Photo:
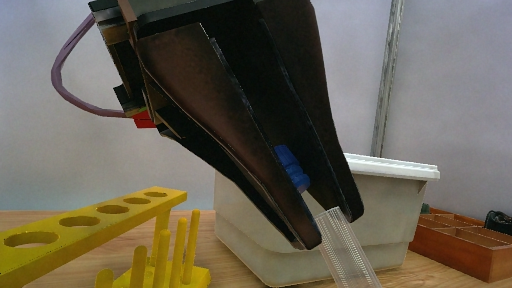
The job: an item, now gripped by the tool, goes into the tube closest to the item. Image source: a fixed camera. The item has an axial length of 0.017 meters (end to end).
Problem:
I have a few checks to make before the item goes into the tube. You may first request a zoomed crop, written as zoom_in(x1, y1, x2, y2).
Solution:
zoom_in(250, 140, 350, 240)
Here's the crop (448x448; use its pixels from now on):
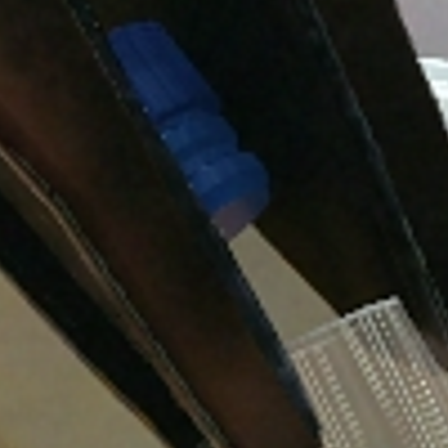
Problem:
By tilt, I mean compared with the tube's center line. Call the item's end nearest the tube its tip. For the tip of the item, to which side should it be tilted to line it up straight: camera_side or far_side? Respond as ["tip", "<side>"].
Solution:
["tip", "far_side"]
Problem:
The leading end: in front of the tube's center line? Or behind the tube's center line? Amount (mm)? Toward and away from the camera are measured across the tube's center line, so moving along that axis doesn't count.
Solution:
Hard to tell from this view: somewhere between 1.0 mm in front and 15.0 mm behind. A closer look or another angle would help.
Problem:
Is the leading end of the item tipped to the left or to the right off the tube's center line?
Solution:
right
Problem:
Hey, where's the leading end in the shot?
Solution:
x=223, y=227
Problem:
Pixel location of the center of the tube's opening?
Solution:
x=327, y=332
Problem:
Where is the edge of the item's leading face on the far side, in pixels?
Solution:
x=233, y=242
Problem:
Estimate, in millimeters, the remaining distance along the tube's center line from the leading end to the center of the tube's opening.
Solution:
10.6 mm
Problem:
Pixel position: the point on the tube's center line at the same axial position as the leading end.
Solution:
x=263, y=203
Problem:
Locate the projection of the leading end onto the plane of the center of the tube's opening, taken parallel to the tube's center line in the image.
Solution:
x=284, y=354
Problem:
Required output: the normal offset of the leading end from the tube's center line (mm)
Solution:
4.2
